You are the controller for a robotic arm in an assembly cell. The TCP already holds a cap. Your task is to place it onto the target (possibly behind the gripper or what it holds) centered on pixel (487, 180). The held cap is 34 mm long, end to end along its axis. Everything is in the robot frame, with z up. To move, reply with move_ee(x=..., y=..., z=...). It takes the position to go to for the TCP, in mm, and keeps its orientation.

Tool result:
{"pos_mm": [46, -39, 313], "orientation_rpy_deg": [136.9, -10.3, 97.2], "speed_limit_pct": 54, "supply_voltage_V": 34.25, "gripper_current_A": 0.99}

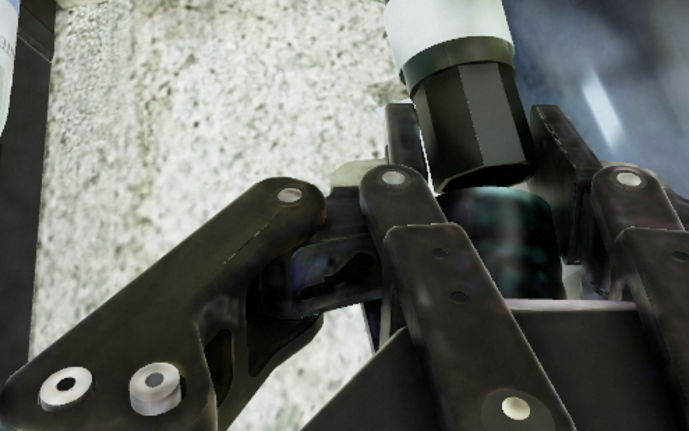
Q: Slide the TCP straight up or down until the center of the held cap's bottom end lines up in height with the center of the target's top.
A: move_ee(x=46, y=-39, z=304)
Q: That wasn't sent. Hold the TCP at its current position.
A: move_ee(x=46, y=-39, z=313)
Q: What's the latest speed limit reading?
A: 54%
